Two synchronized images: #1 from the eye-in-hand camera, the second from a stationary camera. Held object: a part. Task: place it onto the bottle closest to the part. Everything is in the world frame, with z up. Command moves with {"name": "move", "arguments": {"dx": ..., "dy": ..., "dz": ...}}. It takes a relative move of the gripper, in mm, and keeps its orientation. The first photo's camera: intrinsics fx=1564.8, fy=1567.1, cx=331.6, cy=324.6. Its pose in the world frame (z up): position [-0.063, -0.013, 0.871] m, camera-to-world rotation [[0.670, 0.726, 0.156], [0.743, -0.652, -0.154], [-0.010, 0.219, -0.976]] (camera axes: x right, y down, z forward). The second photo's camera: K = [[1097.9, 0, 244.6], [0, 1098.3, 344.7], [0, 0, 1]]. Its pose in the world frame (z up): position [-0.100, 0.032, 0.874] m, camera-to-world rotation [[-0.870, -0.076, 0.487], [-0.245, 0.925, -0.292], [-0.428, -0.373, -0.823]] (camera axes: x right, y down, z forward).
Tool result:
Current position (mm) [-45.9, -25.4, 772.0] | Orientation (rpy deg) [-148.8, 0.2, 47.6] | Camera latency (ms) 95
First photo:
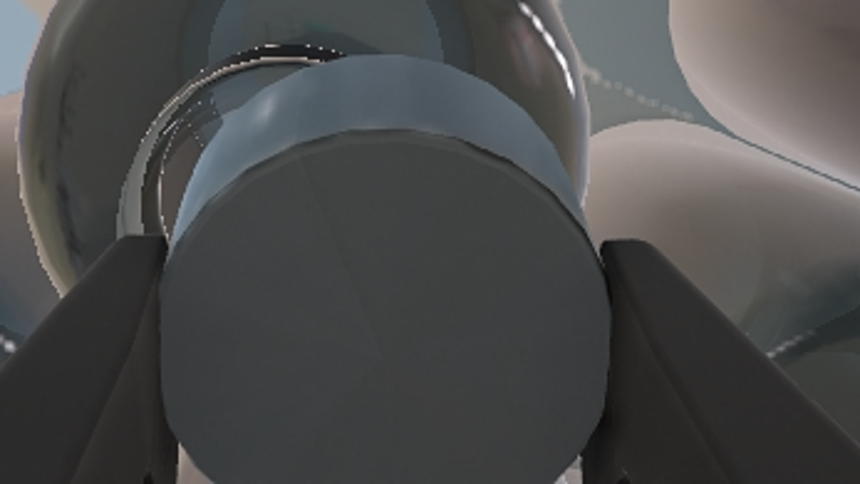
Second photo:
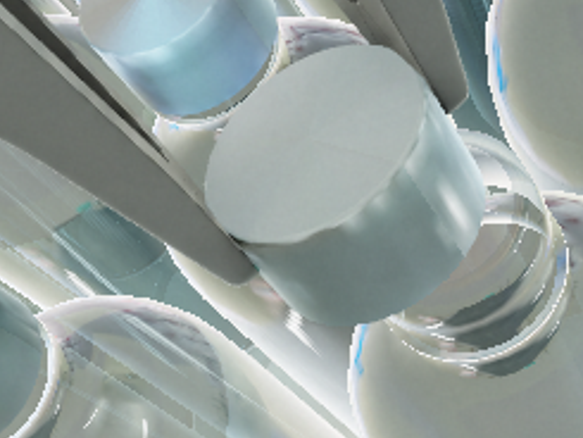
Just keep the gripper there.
{"name": "move", "arguments": {"dx": 0.0, "dy": 0.0, "dz": 0.0}}
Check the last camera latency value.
95 ms
